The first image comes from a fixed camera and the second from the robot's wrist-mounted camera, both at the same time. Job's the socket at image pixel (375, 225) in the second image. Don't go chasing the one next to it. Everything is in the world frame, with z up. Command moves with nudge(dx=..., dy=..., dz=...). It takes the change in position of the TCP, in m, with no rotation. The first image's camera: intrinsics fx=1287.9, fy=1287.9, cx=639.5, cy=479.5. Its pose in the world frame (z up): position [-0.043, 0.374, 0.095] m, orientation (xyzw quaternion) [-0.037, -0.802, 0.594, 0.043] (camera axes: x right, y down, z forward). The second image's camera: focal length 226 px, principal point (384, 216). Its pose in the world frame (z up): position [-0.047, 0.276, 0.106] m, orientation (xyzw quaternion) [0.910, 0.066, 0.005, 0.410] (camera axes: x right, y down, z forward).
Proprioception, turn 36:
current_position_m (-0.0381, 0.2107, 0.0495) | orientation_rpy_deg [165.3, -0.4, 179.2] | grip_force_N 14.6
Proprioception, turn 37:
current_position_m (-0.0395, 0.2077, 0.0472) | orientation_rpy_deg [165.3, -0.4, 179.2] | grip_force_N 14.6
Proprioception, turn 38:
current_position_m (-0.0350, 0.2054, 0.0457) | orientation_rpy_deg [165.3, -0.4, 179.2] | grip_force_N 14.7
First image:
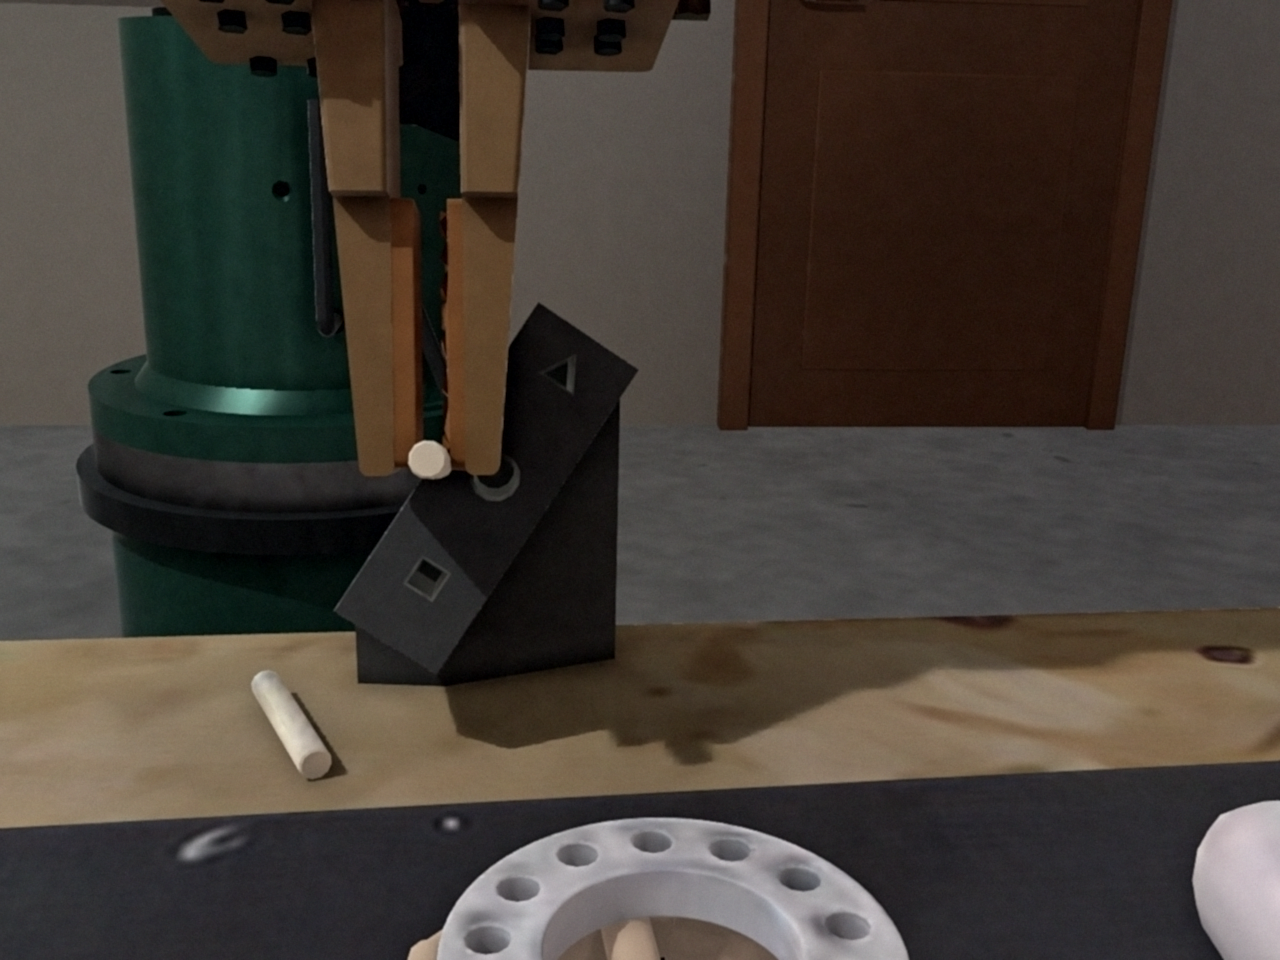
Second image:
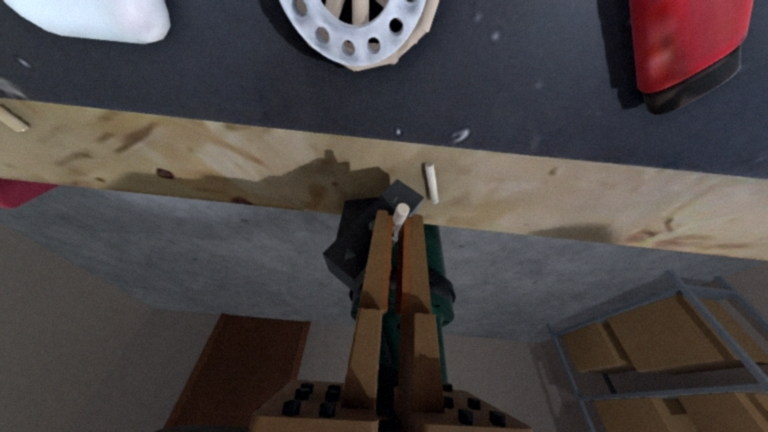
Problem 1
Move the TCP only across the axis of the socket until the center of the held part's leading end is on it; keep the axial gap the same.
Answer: nudge(dx=-0.0082, dy=0.0005, dz=-0.0022)

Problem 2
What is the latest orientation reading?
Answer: [165.3, -0.4, 179.2]

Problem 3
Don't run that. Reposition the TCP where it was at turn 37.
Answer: nudge(dx=-0.0045, dy=0.0023, dz=0.0015)
